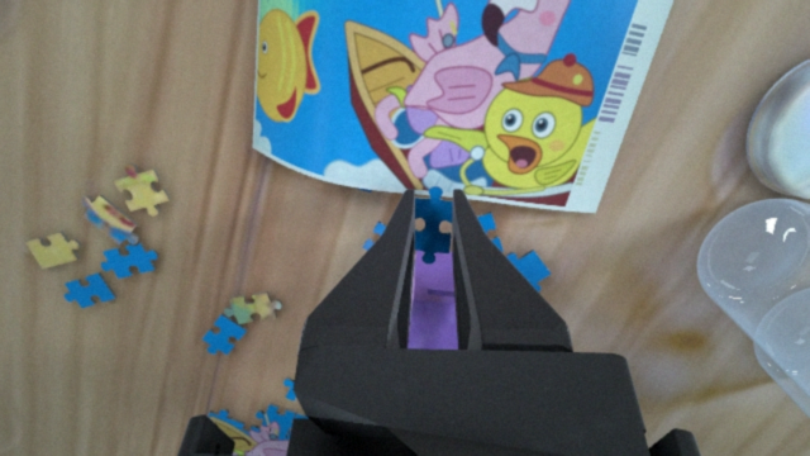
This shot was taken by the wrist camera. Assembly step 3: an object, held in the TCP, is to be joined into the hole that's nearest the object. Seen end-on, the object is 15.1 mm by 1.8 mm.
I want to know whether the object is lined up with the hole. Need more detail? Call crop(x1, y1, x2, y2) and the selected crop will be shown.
crop(360, 160, 520, 320)
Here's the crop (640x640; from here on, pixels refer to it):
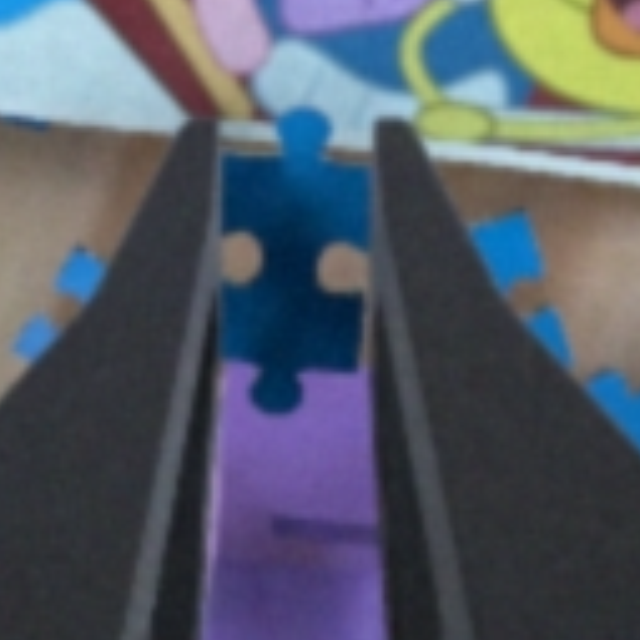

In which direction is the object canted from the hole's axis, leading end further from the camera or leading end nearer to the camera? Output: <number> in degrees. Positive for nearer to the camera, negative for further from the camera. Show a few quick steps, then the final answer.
If it were straight, the object would be seen about 62° from end-on
It's seen about 70° from end-on
Its back end leans 70 - 62 = 8° further from the camera, so its leading end points nearer to the camera
=> 8

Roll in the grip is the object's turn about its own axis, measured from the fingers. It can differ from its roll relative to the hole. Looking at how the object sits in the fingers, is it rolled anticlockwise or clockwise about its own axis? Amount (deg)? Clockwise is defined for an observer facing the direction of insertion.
1° clockwise

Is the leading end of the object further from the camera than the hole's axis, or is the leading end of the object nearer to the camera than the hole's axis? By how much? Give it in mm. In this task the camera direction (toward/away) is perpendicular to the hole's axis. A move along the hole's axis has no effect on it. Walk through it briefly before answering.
Leading end at x=273, y=412, hole at x=358, y=534
Gap along the axis ≈ 12.1 mm
Pushed straight in, it lands at x=259, y=519
Its miss has a component of 0.0 px further from the camera
Scale that way ≈ 5.33 px/mm
Offset = 0.0 / 5.33 = 0.0 mm
=> 0.0 mm

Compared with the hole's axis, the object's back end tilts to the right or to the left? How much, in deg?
1° left
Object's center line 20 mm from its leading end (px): x=295, y=211
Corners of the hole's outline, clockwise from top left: x=271, y=514, x=444, y=533, x=448, y=555, x=271, y=536
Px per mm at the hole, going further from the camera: 5.3
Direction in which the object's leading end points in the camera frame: [-0.09, 0.96, 0.27]
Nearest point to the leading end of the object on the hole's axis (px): x=375, y=427
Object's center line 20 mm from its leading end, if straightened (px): x=298, y=221
